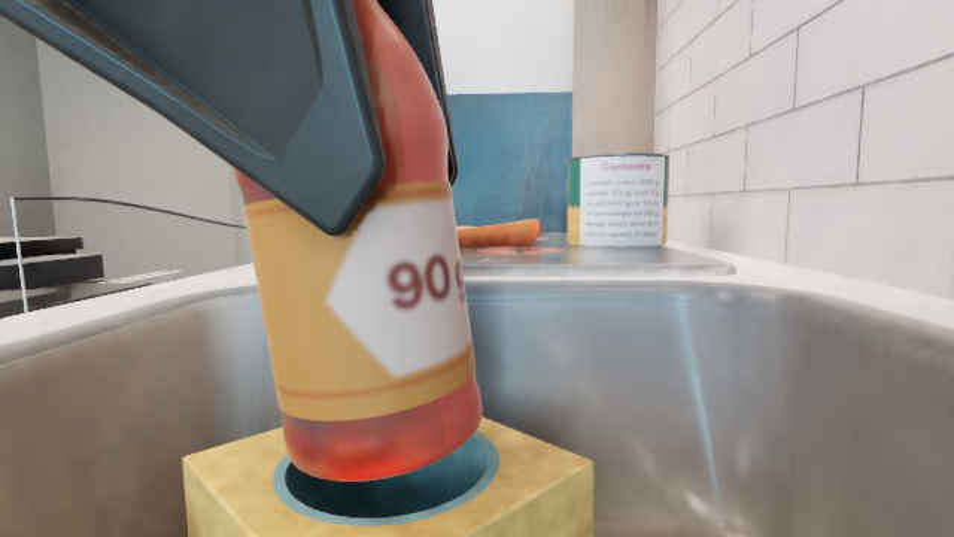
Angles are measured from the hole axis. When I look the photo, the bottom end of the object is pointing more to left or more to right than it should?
right
